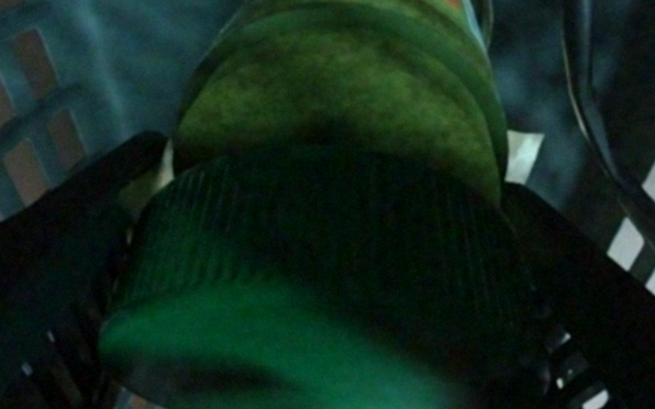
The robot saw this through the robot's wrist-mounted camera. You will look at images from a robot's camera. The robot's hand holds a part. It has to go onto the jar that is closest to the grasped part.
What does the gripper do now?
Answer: Tilt the part's back end 5.6° left and 9.8° toward the camera, pivoting on its leading end. Move the part 1.2 mm left and 9.4 mm toward the camera. Then slide it straight on.
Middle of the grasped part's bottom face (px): (323, 267)
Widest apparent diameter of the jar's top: 335 px
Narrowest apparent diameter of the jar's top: 244 px
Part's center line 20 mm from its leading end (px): (317, 391)
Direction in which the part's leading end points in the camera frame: [0.07, -0.71, 0.70]
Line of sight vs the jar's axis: 44.7°
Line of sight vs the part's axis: 62.3°
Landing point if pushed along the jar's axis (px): (328, 237)
